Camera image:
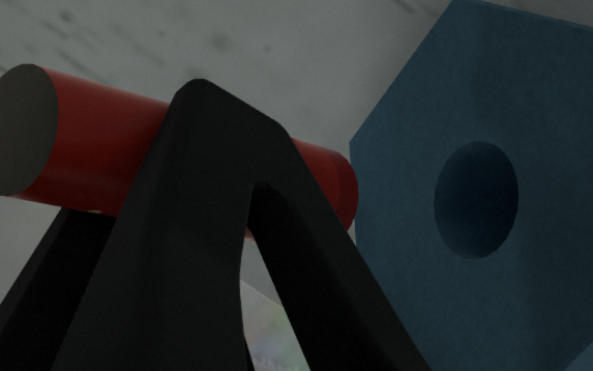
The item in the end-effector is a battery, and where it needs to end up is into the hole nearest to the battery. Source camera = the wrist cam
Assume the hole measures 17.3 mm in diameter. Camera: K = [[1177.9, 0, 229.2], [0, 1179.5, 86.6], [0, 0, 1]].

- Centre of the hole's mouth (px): (474, 199)
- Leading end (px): (322, 200)
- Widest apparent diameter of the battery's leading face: 105 px
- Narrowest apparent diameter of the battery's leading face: 81 px
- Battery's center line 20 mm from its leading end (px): (216, 176)
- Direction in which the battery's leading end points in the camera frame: [0.68, 0.21, 0.70]
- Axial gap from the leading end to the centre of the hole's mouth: 31 mm
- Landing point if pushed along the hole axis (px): (494, 222)
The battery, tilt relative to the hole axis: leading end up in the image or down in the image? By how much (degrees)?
4° down
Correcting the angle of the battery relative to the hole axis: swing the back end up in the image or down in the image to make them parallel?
Down
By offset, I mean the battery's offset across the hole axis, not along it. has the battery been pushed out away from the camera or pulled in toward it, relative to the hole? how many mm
pulled in toward the camera, 5 mm
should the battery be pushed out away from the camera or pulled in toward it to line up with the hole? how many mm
pushed out away from the camera, 5 mm
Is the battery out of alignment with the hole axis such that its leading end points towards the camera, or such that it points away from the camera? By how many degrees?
14° away
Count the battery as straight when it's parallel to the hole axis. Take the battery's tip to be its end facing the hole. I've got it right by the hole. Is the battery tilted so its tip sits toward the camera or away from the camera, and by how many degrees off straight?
Tip away from the camera, 14°
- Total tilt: 14°
